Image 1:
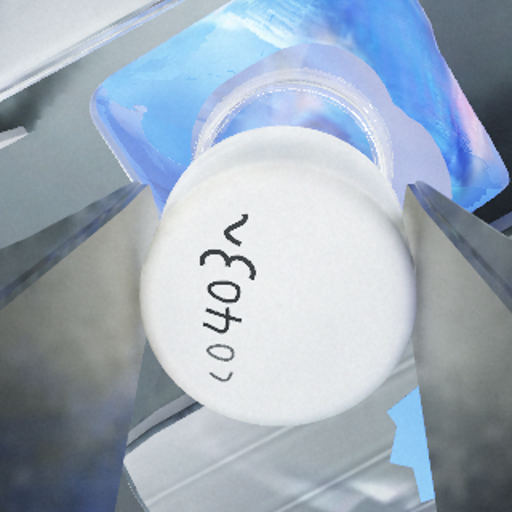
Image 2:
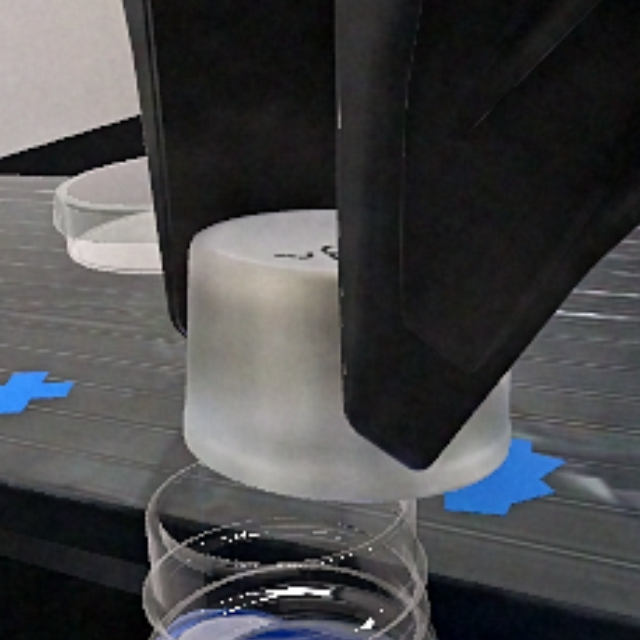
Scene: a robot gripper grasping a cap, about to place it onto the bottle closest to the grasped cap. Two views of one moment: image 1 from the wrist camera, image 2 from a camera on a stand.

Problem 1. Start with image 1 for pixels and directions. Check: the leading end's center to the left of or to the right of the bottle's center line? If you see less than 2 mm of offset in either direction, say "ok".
ok
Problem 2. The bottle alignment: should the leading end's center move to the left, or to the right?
right
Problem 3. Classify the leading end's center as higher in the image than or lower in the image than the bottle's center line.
lower
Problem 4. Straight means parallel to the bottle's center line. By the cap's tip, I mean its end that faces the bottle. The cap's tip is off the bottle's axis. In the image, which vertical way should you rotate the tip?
Down
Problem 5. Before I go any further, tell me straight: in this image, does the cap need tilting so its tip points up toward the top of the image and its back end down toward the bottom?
No
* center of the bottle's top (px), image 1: (288, 182)
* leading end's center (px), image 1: (284, 247)
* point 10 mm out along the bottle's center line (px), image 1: (288, 191)
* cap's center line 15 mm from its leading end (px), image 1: (281, 278)
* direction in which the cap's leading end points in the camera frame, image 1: [-0.05, -0.30, 0.95]
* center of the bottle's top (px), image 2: (278, 497)
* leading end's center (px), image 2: (343, 433)
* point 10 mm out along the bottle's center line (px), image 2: (271, 424)
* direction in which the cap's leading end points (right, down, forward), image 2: [0.01, 0.97, 0.25]
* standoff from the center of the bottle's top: 6.0 mm
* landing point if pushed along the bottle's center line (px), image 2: (347, 476)
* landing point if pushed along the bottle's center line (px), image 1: (284, 239)
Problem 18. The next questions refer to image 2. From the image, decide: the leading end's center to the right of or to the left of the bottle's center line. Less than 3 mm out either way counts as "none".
right
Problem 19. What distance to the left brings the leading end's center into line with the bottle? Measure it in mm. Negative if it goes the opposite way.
8.9
